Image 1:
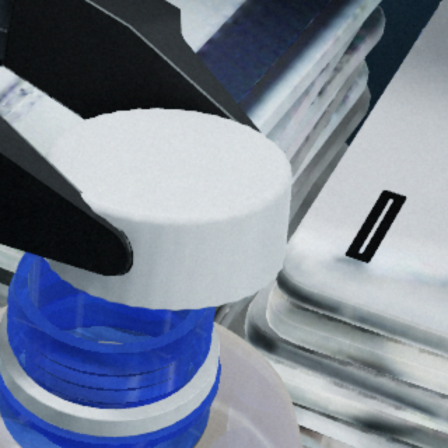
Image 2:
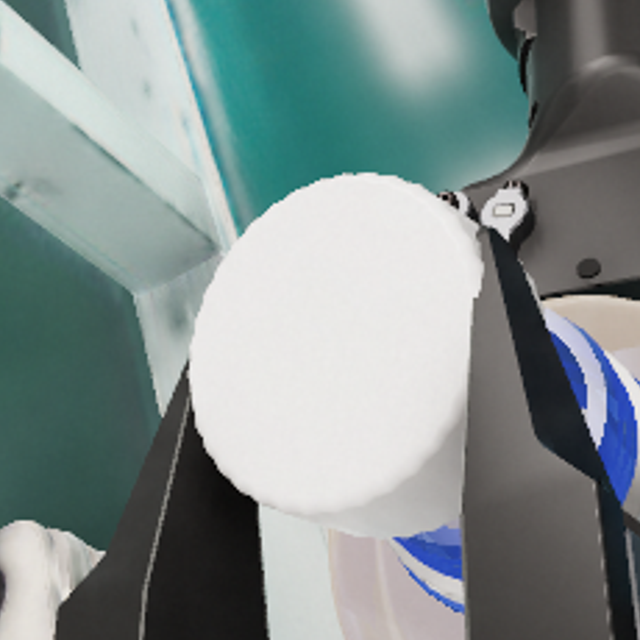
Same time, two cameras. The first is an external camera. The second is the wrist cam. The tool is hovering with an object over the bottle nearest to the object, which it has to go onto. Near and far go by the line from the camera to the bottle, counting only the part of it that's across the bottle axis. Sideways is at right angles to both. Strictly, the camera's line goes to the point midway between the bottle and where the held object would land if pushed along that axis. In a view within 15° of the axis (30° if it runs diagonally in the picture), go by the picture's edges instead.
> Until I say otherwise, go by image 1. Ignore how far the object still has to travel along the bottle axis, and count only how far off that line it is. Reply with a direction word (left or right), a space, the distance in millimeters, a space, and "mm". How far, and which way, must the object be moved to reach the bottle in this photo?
left 7.0 mm

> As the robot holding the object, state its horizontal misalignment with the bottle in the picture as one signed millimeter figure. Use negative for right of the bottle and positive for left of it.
-7.0 mm

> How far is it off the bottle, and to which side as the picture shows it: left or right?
7.0 mm to the right

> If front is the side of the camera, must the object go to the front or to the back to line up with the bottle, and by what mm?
To the front, 2.3 mm.

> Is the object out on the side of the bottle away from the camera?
Yes

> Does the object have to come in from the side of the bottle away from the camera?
Yes

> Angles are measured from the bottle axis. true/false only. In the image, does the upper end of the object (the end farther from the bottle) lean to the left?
true

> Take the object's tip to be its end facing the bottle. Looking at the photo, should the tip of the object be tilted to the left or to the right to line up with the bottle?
To the left.

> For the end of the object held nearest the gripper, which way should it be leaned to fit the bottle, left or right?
right

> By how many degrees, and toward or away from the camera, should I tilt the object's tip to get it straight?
12 degrees, away from the camera.

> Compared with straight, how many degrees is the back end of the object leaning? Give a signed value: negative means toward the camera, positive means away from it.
+12°
